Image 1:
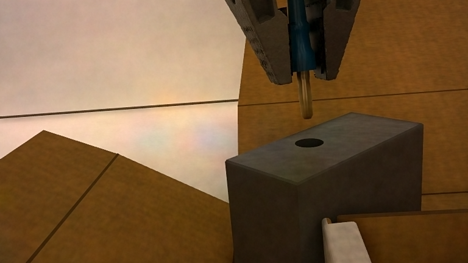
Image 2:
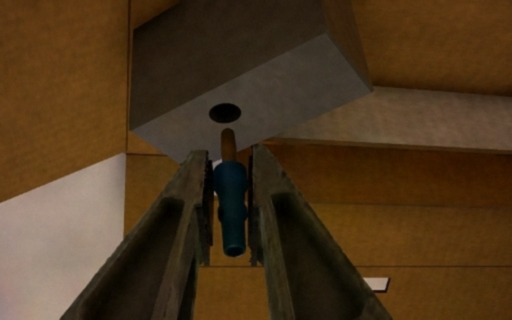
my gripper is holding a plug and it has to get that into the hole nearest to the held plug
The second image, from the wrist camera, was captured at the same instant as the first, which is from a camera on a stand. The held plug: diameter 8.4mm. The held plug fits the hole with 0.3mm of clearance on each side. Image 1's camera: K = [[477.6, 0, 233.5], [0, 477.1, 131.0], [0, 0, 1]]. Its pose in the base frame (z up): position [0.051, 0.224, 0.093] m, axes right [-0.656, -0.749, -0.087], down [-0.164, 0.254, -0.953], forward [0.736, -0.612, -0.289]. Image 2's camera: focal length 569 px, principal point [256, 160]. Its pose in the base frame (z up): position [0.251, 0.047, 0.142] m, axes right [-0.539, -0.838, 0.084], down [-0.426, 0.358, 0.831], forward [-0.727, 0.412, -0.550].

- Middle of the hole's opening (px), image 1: [309, 142]
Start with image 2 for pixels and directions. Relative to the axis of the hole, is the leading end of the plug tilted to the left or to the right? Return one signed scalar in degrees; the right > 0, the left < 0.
0
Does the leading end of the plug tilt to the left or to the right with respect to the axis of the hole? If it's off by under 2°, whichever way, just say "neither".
neither
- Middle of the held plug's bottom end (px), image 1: [307, 119]
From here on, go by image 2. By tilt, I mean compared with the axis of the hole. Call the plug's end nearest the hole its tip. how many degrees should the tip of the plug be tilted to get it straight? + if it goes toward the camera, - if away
+10°
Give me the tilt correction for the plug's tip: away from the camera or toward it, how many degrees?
Toward the camera, 10°
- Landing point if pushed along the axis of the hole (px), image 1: [308, 141]
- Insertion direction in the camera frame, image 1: [0.09, 0.95, 0.29]
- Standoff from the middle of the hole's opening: 0.0072 m
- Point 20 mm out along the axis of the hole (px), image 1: [306, 80]
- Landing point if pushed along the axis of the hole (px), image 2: [226, 109]
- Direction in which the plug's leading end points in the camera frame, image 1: [0.12, 0.99, 0.12]
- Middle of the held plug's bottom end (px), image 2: [227, 130]
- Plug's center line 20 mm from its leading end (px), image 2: [230, 186]
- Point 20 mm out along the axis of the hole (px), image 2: [229, 174]
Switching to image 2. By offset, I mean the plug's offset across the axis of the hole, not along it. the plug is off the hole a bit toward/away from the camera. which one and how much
toward, 1.8 mm
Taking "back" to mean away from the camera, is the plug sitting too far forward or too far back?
too far forward
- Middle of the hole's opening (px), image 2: [225, 113]
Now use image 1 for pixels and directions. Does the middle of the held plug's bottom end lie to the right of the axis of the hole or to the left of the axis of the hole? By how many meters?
0.0002 m left
